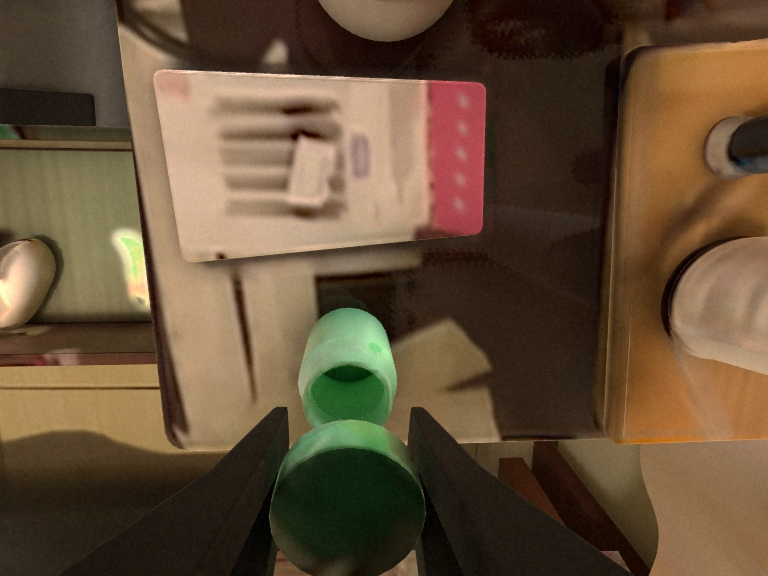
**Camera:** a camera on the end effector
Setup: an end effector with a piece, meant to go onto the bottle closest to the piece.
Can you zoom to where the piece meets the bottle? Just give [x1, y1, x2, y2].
[230, 296, 510, 576]
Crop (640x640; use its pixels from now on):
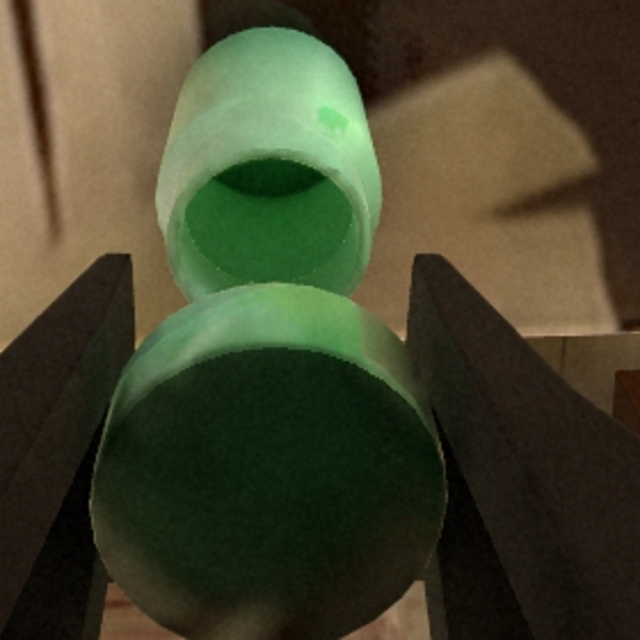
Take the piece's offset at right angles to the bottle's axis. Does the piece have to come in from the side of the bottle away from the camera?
Yes
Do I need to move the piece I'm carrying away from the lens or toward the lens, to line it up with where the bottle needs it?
I need to move it toward the lens.
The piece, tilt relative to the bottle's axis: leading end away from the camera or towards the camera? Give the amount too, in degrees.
0.4 degrees away
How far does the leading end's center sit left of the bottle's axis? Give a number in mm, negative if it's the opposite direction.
-0.2
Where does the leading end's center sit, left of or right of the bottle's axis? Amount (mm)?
0.2 mm right
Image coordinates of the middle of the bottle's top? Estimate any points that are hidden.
(269, 245)
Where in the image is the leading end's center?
(270, 426)
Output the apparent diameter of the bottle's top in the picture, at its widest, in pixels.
207
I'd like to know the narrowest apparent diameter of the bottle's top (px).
187
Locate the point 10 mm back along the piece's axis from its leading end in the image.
(270, 500)
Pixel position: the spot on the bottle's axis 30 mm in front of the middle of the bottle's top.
(269, 393)
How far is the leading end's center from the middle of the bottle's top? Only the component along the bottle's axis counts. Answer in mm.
32.0 mm
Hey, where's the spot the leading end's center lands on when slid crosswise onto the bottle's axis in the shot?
(269, 405)
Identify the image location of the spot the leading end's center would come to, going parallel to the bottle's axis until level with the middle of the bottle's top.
(270, 261)
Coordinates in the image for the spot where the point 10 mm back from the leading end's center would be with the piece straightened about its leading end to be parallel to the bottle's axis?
(271, 501)
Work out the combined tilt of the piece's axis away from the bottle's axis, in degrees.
0.4
